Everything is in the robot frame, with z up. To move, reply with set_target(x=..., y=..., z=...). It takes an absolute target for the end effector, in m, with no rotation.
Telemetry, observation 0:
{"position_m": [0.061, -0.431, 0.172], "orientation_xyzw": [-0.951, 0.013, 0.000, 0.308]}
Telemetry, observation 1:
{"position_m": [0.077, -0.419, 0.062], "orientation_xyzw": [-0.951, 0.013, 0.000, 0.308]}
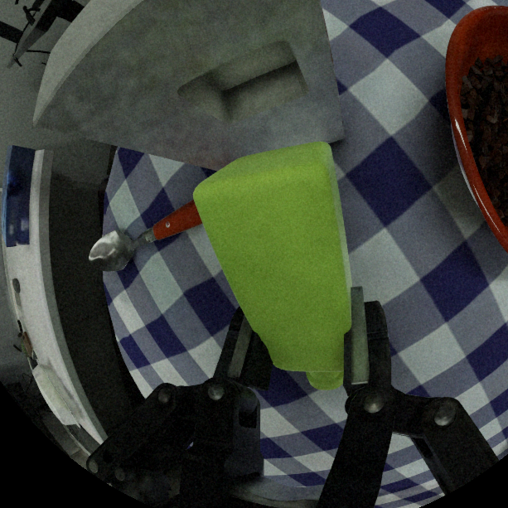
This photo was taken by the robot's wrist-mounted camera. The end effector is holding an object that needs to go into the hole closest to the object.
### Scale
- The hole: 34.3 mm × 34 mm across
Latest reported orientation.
[-0.951, 0.013, 0.000, 0.308]
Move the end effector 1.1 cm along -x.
set_target(x=0.066, y=-0.419, z=0.062)
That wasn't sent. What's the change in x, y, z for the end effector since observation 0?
[0.016, 0.012, -0.110]
